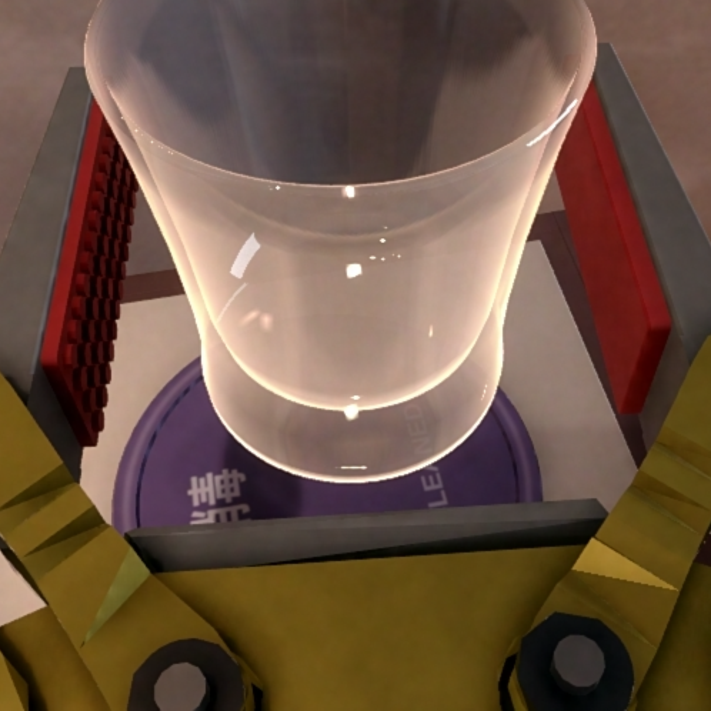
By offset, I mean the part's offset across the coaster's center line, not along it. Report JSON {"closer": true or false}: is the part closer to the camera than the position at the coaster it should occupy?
{"closer": false}
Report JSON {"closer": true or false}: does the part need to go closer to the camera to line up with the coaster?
{"closer": true}
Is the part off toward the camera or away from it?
away
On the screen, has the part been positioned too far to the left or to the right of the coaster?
It has been positioned too far to the right.
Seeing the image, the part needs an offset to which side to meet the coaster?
The left
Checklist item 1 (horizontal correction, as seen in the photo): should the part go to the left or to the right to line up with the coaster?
Left
